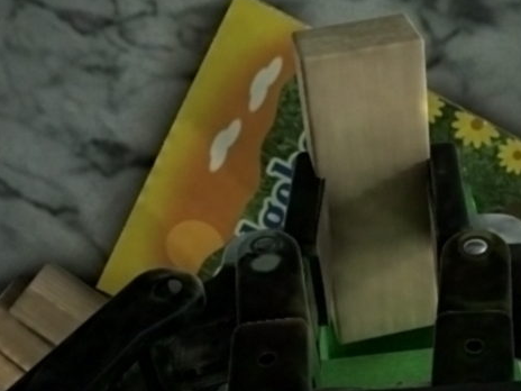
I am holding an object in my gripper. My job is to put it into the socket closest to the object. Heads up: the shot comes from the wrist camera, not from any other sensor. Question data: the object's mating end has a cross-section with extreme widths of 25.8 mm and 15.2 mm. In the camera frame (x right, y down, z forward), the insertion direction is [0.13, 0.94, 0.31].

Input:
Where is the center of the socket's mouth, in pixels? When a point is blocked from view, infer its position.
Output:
(380, 333)

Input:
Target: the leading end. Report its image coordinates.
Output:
(383, 316)

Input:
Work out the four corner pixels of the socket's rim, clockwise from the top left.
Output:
(322, 321), (438, 307), (443, 346), (317, 361)

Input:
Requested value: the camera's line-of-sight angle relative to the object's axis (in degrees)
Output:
48.8 degrees

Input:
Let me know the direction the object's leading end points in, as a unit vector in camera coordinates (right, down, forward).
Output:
[0.09, 0.85, 0.52]

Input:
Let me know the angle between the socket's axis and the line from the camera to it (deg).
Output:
61.5 degrees

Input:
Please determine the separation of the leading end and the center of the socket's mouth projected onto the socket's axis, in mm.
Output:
6.0 mm

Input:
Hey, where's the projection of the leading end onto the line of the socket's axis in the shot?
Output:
(377, 312)

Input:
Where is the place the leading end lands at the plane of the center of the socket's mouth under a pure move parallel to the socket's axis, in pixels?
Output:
(386, 337)

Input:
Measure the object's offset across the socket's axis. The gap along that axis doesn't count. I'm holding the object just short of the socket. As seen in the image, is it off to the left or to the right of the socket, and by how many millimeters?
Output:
To the right, 1.4 mm

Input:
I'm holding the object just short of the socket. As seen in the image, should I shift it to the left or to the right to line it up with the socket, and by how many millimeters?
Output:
To the left, 1.4 mm

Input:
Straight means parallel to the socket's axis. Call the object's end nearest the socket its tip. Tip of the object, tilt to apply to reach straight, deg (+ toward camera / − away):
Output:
13.7°

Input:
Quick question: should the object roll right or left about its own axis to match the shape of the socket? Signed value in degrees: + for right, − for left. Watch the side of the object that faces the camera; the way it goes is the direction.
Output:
-10.6

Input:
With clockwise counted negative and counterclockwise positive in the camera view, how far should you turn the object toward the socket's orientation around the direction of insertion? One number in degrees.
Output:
-10.6°

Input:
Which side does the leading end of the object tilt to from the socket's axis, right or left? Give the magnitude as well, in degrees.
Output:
Left, 0.8 degrees

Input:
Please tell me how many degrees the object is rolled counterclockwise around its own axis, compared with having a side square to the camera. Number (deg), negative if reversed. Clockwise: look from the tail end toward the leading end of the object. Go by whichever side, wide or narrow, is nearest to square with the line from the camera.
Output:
7.4

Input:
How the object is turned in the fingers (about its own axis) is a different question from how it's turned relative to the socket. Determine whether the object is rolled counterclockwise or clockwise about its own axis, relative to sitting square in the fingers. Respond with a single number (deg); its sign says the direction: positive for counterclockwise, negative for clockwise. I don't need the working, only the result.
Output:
11.6

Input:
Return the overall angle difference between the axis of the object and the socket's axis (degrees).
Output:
13.7 degrees
